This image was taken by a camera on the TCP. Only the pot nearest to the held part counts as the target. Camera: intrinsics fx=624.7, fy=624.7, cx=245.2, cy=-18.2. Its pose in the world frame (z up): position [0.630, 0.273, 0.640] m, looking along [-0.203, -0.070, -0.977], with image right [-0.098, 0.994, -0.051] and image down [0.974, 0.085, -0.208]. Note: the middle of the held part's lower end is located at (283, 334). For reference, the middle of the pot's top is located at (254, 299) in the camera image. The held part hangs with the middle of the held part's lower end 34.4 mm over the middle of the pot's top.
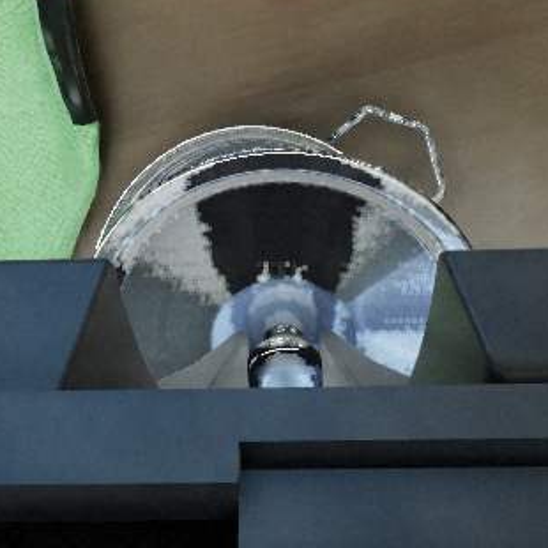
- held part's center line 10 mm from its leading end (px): (284, 368)
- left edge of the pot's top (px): (85, 296)
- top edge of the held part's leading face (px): (283, 144)
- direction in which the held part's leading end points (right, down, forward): [0.03, -0.21, 0.98]
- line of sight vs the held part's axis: 41.6 degrees
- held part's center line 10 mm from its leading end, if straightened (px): (284, 349)
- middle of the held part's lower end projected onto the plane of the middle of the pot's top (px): (282, 294)
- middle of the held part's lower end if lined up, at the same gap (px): (248, 340)
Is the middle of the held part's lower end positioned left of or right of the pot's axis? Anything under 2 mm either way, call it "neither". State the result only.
right
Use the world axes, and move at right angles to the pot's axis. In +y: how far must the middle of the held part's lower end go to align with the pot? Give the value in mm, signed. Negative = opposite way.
-8.2
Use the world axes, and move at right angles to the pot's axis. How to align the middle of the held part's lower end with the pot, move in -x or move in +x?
+x
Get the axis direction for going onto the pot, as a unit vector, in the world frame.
[0.00, 0.00, -1.00]
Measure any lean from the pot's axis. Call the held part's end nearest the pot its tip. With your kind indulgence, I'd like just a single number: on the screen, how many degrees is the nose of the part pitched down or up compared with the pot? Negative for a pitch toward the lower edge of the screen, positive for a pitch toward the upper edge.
+24.3°
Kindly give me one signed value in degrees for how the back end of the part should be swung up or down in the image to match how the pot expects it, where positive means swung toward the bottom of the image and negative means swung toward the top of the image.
-24.3°
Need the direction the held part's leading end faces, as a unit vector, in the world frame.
[-0.41, -0.05, -0.91]
